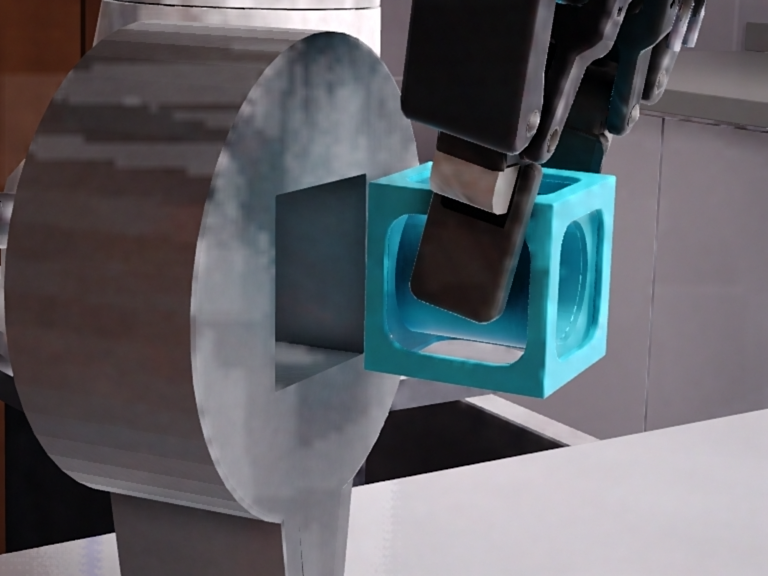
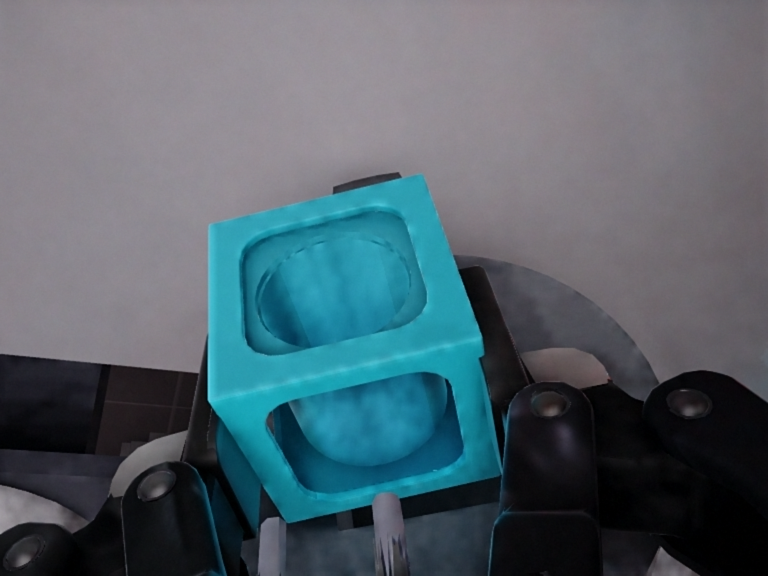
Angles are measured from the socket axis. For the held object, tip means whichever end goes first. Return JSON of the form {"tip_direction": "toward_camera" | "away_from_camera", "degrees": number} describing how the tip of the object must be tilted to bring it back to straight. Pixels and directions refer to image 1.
{"tip_direction": "away_from_camera", "degrees": 2}
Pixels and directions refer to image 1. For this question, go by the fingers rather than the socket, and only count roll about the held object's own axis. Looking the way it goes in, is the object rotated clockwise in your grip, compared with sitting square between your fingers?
No
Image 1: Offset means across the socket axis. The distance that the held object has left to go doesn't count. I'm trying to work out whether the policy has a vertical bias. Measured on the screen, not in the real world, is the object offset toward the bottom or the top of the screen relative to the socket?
Top
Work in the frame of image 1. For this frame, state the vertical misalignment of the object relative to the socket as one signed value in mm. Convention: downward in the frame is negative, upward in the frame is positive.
+6.8 mm
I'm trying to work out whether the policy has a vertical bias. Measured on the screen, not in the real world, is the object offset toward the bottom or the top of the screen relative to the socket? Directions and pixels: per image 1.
Top
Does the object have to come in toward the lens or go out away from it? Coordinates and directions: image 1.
in
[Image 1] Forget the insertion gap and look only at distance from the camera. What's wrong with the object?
Too far from the camera.
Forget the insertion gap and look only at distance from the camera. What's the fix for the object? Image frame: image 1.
Move it toward the camera.
